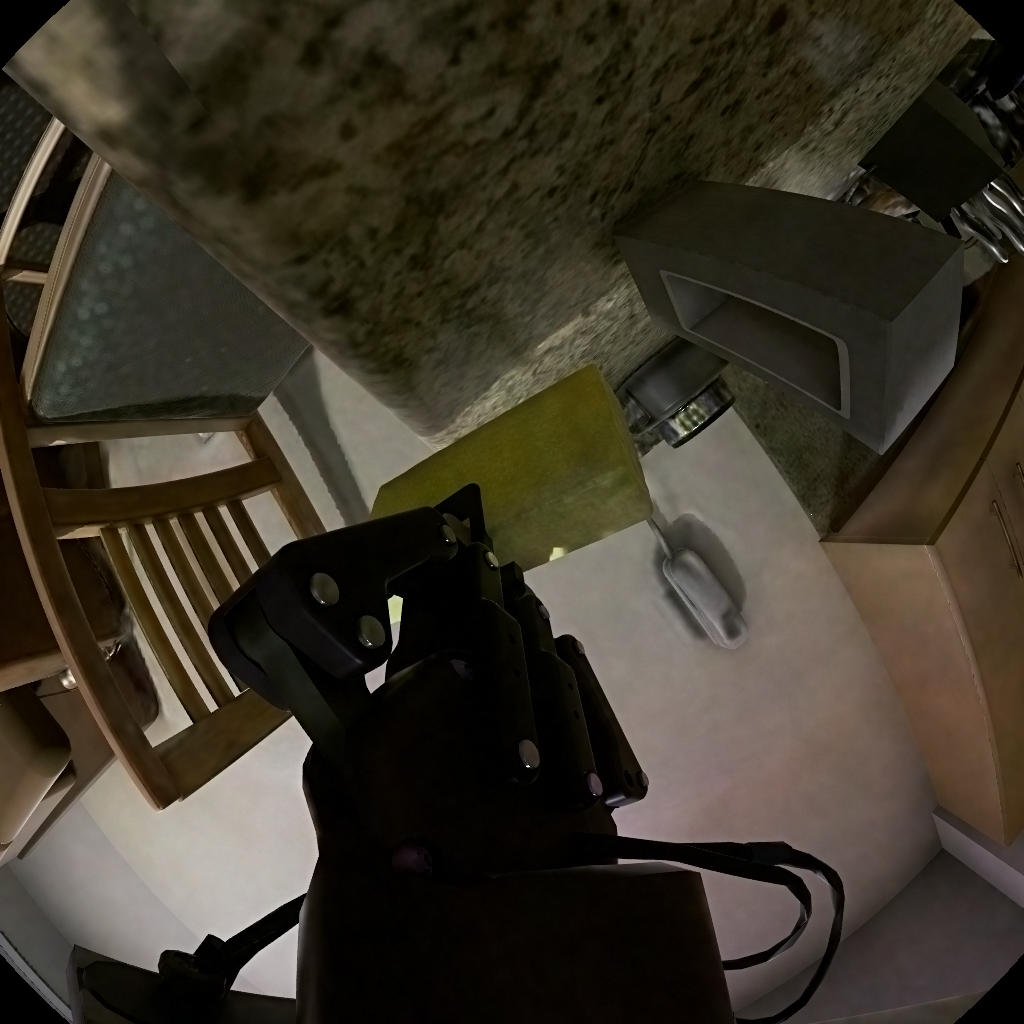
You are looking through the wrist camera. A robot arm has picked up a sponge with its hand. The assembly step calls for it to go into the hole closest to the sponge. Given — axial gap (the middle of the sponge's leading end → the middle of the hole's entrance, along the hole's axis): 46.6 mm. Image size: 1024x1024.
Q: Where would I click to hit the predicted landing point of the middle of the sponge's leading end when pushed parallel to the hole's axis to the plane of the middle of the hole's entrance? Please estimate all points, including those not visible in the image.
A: (719, 348)
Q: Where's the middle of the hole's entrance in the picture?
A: (748, 331)
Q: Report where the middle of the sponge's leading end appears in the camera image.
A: (623, 426)
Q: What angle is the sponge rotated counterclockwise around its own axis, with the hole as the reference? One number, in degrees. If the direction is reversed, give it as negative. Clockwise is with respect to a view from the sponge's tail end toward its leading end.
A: +9
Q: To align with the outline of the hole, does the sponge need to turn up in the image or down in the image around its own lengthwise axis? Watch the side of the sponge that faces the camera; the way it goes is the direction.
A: down
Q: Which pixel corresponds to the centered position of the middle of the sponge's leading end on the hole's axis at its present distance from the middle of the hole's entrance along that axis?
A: (640, 419)
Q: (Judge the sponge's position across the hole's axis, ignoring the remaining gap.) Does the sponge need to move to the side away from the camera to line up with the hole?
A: No
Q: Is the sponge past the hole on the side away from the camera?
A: Yes
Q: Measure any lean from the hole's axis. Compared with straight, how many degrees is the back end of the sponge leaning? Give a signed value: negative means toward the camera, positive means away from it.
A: +19°
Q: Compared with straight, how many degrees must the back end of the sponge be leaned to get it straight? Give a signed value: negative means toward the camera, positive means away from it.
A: -19°
